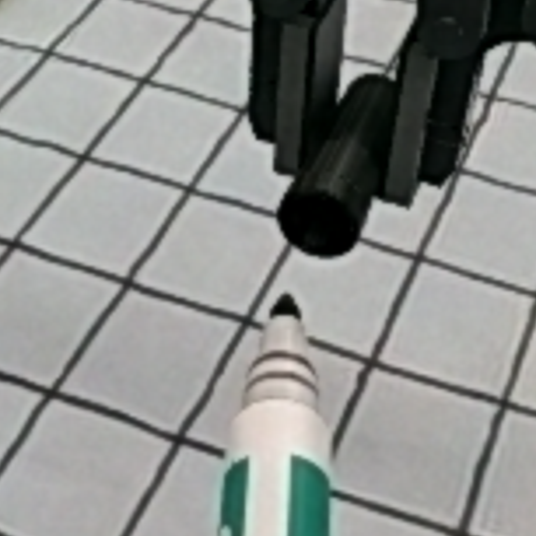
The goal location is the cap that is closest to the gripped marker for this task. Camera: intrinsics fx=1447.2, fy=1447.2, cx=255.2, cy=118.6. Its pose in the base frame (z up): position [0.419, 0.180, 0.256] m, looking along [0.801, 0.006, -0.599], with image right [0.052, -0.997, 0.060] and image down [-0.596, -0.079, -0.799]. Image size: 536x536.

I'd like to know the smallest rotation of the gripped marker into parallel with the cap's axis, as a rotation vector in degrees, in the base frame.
[0, 1, -16]

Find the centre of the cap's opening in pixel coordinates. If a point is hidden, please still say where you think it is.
(317, 225)

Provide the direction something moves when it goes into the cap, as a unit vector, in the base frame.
[0.96, -0.27, -0.01]

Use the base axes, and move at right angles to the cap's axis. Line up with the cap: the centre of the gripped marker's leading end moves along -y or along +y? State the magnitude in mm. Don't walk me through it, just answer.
1.0 mm +y

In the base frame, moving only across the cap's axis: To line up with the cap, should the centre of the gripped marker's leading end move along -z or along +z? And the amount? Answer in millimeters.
2.1 mm -z

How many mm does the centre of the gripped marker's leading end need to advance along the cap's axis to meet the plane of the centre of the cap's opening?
22.3 mm

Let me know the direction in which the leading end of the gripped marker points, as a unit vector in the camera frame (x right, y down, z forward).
[0.05, -0.61, 0.79]

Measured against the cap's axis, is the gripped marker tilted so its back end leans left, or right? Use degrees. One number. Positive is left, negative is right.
-15.7

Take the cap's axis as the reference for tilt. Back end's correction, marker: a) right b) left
b

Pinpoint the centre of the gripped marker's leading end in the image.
(286, 295)

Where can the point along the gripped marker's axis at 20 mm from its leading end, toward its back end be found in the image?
(281, 382)

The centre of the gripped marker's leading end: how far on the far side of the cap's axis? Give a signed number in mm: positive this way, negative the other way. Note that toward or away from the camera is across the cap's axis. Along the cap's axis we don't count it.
-2.3

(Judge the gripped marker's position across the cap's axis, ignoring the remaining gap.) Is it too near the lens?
Yes

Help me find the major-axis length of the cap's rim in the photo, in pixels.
69

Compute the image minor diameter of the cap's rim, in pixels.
52

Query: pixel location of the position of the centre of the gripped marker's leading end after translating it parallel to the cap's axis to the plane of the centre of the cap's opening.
(323, 218)

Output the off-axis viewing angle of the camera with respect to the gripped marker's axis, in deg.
44.3

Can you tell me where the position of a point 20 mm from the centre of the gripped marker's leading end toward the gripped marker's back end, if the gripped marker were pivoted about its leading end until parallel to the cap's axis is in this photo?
(248, 374)

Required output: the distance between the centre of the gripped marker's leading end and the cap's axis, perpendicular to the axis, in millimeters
2.4
